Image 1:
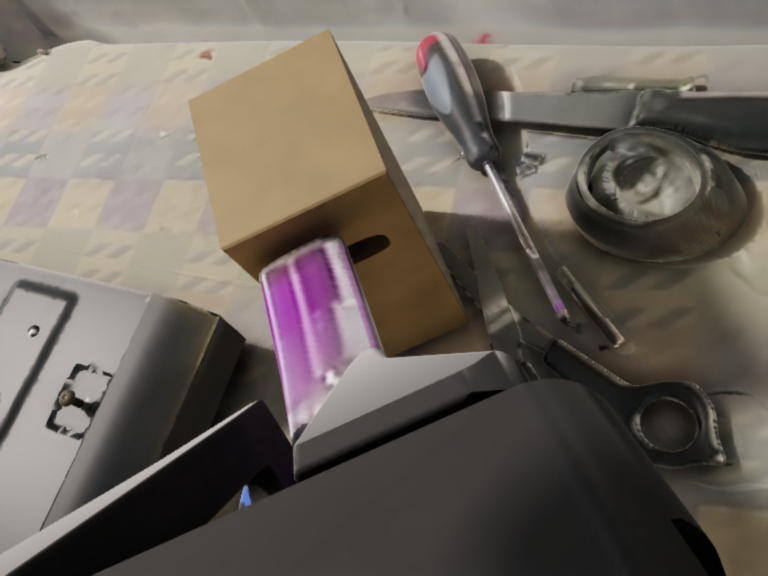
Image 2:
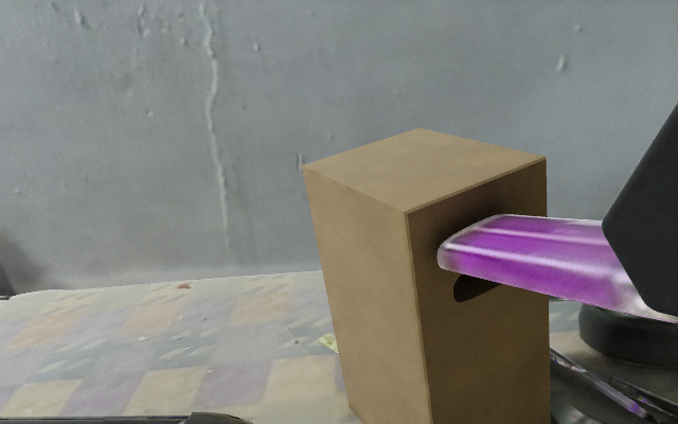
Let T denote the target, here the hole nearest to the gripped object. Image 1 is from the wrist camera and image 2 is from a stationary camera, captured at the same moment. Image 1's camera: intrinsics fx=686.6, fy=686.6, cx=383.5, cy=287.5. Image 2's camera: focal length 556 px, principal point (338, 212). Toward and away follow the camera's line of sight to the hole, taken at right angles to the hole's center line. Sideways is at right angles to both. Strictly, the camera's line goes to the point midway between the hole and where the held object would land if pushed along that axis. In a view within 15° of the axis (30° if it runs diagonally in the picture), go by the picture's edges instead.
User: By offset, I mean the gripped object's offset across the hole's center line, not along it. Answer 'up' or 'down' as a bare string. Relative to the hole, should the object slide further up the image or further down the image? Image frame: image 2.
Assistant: down

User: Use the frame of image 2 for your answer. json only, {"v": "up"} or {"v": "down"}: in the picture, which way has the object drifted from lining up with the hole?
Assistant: {"v": "up"}

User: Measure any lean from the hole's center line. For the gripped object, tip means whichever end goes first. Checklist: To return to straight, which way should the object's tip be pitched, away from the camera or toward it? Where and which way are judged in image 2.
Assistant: The tip should be pitched 7° toward the camera.

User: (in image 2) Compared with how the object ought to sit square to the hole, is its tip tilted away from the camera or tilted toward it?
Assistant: Away from the camera

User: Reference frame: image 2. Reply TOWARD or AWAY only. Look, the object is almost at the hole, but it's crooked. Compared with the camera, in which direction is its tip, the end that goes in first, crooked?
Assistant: AWAY

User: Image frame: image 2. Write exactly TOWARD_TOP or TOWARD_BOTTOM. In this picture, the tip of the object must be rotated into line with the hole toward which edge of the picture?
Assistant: TOWARD_TOP

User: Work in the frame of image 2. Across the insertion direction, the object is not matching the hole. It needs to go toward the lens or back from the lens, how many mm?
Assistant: Back from the lens, 14.9 mm.

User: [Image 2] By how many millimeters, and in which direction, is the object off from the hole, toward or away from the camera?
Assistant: 14.9 mm toward the camera

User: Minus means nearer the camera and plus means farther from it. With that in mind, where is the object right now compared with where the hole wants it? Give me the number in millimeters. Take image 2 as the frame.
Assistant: -14.9 mm
